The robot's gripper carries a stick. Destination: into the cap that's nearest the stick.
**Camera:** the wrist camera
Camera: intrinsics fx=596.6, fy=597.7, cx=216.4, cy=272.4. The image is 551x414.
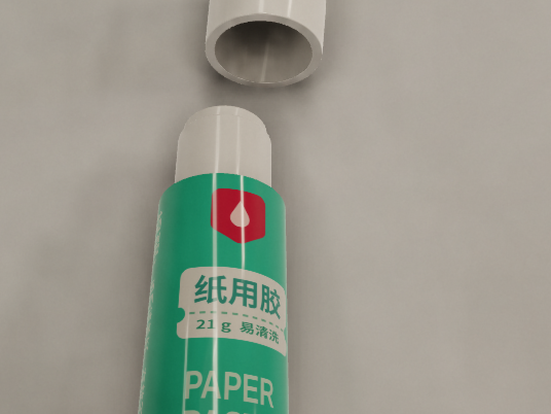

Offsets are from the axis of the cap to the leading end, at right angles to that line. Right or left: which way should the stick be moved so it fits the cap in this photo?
right

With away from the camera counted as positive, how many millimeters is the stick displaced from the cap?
3.1 mm

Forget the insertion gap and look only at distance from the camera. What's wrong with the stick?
Too far from the camera.

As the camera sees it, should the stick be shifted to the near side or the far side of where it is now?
the near side

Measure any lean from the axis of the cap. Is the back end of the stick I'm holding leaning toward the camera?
Yes.

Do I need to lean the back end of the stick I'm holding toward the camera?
No.

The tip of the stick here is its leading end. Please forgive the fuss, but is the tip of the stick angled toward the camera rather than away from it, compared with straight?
No

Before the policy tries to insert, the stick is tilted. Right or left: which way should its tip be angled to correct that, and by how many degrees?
Right, 3 degrees

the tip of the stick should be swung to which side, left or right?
right
